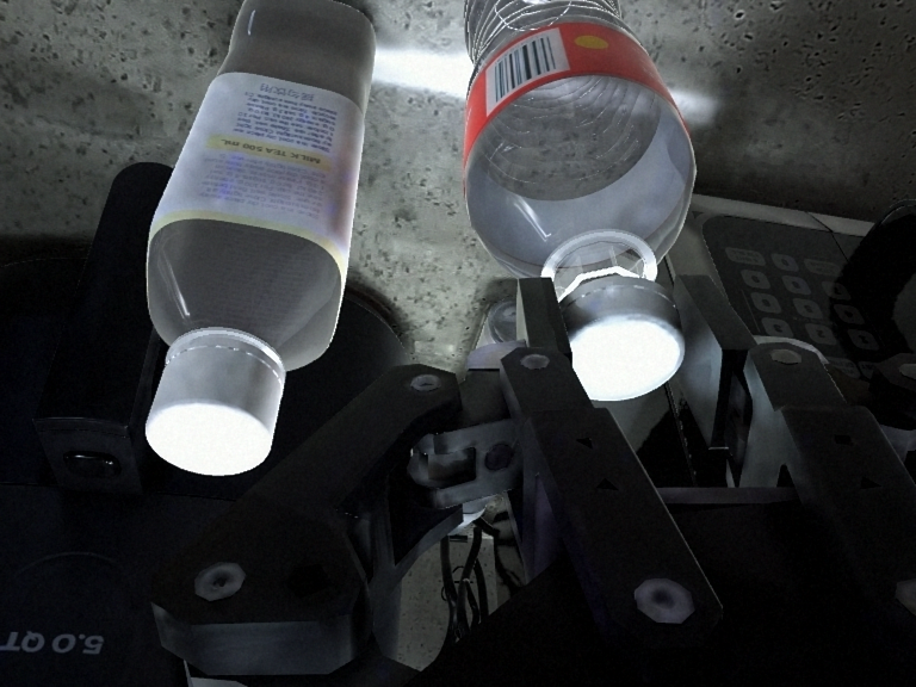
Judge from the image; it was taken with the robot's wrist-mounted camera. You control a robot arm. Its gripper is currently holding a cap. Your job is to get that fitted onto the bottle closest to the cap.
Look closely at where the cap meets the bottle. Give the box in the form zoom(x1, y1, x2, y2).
zoom(440, 140, 740, 440)
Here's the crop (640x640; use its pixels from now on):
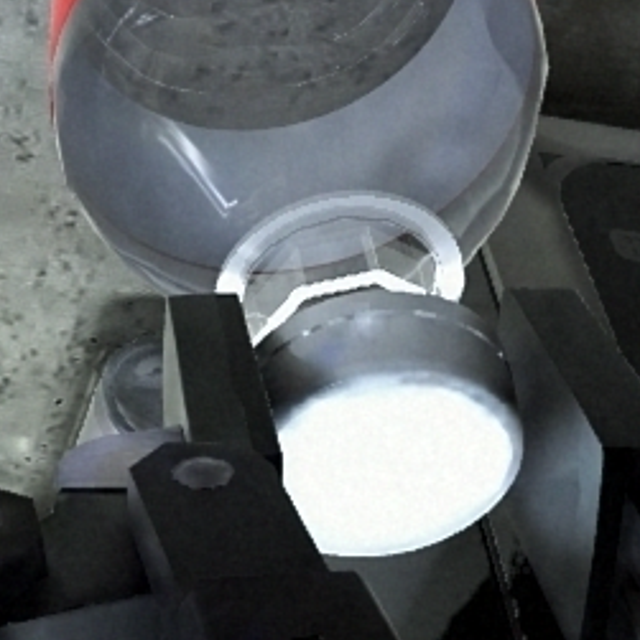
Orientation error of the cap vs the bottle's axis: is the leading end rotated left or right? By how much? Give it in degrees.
Right, 1°
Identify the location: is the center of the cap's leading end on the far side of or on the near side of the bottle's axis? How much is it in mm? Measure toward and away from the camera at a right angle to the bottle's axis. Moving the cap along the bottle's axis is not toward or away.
Near side, 9 mm
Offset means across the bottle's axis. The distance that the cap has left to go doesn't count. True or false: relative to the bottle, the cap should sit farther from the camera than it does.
True
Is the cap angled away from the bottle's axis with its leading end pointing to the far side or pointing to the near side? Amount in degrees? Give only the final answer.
0°
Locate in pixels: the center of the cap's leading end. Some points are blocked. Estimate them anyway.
[366, 391]
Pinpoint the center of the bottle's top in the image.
[352, 349]
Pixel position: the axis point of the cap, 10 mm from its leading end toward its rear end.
[382, 461]
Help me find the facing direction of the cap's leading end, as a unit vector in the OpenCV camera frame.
[-0.01, -0.72, 0.70]
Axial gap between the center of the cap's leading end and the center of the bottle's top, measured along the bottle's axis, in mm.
15 mm
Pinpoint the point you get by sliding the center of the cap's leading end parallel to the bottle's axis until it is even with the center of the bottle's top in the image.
[343, 293]
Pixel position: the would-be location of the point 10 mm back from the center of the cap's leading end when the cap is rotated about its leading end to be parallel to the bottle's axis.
[383, 461]
